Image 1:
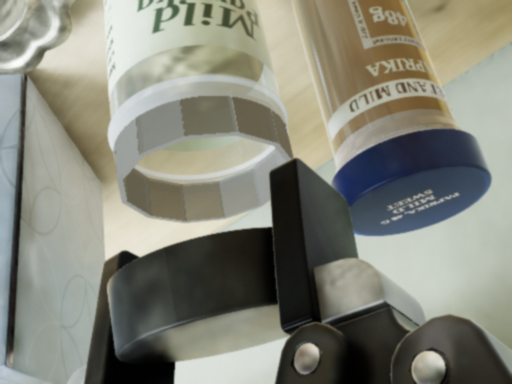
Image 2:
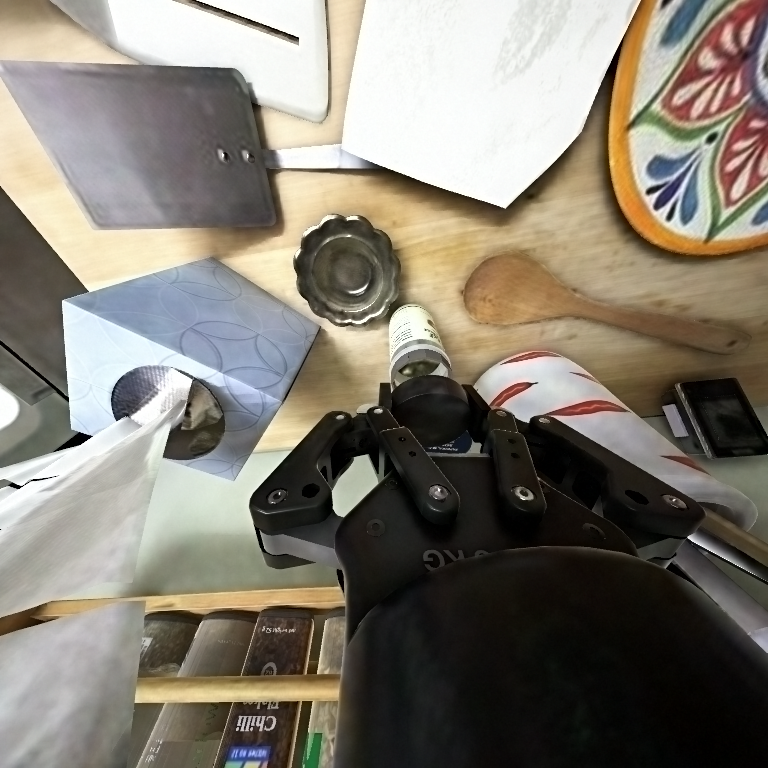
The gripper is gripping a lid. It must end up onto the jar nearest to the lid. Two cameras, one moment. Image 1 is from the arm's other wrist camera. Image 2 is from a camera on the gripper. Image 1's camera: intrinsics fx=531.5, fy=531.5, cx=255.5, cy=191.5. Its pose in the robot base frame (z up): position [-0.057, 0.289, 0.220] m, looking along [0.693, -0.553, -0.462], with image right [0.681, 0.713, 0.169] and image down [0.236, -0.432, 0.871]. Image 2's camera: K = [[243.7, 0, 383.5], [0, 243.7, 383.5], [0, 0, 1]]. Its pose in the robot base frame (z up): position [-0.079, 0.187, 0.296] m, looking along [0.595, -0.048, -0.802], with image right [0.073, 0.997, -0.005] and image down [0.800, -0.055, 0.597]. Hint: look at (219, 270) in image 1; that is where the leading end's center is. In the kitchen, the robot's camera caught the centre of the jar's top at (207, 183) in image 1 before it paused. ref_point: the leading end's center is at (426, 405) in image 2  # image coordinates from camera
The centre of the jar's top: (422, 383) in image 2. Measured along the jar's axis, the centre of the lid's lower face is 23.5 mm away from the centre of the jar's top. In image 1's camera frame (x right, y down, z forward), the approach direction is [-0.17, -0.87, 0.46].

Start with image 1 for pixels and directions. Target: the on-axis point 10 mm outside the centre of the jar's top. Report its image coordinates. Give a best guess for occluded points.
(213, 218)
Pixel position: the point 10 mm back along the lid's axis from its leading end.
(227, 312)
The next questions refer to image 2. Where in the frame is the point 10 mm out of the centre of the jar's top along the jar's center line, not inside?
(424, 392)
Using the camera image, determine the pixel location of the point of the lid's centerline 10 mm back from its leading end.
(428, 416)
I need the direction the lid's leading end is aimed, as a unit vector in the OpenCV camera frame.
[0.00, -0.66, 0.75]
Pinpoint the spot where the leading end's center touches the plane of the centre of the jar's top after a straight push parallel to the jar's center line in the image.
(421, 383)
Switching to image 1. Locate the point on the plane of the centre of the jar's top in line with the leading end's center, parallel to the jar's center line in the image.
(206, 183)
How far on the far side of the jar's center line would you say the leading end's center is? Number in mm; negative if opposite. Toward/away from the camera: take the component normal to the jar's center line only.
0.1
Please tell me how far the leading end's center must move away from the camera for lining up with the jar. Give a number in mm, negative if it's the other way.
-0.1
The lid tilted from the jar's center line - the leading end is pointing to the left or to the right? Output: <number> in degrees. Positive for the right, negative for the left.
-3
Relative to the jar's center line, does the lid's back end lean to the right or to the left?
Right
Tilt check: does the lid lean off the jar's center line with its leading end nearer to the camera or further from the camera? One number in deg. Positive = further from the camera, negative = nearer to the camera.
-3
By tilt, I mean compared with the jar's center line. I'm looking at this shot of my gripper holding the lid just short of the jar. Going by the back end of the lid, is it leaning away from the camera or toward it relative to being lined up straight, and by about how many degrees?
Away from the camera, 3°
